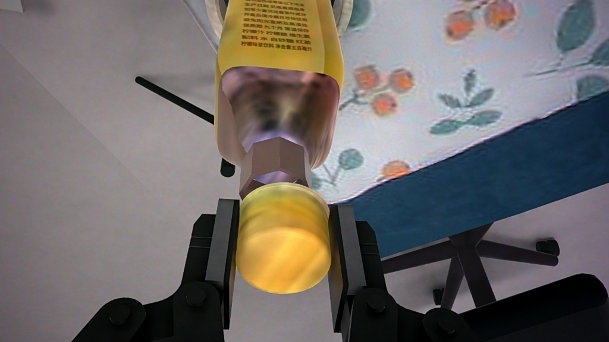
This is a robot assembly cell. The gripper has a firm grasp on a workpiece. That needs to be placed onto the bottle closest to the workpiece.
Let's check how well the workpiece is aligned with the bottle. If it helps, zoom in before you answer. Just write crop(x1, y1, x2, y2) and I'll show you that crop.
crop(200, 130, 360, 290)
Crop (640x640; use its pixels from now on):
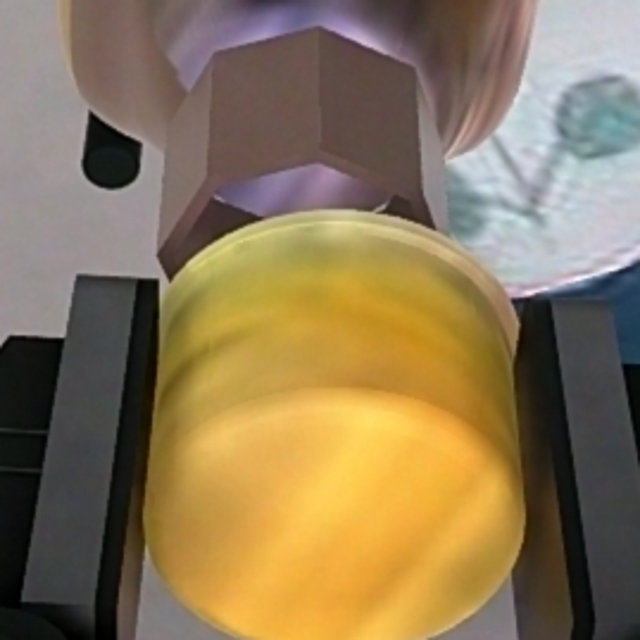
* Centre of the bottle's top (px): (305, 264)
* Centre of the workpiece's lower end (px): (335, 350)
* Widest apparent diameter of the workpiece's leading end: 372 px
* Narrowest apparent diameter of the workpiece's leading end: 271 px
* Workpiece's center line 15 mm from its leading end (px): (335, 476)
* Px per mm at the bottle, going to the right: 11.1
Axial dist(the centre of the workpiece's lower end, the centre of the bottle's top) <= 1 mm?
No
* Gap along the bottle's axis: 9.2 mm
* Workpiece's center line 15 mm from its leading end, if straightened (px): (336, 478)
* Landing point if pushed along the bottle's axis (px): (335, 280)
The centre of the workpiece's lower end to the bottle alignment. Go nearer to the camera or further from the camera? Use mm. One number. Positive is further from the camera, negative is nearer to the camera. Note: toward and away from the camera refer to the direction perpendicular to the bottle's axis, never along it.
-1.9
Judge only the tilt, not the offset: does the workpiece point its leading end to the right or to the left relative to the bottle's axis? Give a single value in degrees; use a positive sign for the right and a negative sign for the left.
+0.3
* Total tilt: 1.0°
